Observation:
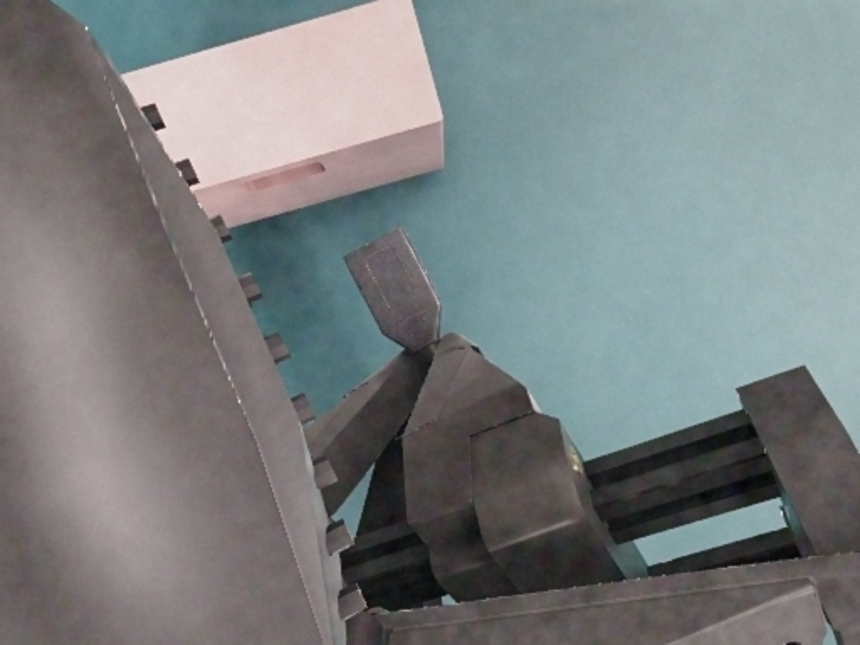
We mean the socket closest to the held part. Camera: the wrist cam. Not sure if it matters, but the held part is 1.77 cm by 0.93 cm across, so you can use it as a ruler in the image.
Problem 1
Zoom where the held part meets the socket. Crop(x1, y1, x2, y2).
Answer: crop(160, 90, 560, 490)
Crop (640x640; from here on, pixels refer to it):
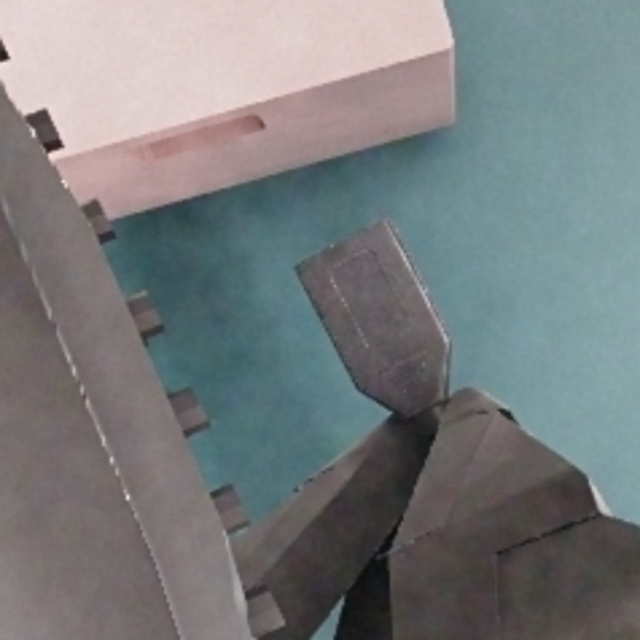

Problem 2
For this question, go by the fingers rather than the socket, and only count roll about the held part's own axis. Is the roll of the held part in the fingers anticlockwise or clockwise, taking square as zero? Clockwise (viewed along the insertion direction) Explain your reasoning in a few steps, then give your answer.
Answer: Across its leading end, its midline runs from (294, 266) to (389, 217)
Square in the fingers, that would run from (297, 265) to (386, 216)
So it's rolled about 15° clockwise
Answer: clockwise

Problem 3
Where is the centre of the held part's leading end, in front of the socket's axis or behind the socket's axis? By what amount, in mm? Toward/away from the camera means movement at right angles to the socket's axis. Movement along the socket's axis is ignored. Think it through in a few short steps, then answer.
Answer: Leading end at (341, 241), socket at (197, 139)
Gap along the axis ≈ 22.5 mm
Pushed straight in, it lands at (304, 108)
Its miss has a component of 3.7 px toward the viewer
Scale that way ≈ 1.34 px/mm
Offset = 3.7 / 1.34 = 2.8 mm
Answer: in front, 2.8 mm

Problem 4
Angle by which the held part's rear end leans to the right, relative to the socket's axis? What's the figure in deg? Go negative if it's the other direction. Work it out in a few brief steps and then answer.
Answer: Leading end at (341, 241)
30 mm back along its center line: (425, 404)
If it were straight, that would be at (390, 418)
The difference has a component of 37.4 px to the right
At about 6.07 px/mm, that's 37.4 / 6.07 = 6.2 mm
Its rear end leans asin(6.2 / 30) = 12° that way, so its leading end points to the left
Answer: +12

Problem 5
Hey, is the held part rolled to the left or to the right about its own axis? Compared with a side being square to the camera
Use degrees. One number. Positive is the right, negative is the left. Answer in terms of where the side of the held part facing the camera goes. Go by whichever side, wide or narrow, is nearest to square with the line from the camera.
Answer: -2

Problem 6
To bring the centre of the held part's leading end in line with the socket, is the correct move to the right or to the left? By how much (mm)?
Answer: left, 18.1 mm

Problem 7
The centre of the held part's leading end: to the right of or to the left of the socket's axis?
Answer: right
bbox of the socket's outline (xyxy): [120, 112, 269, 163]
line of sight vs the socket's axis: 78°
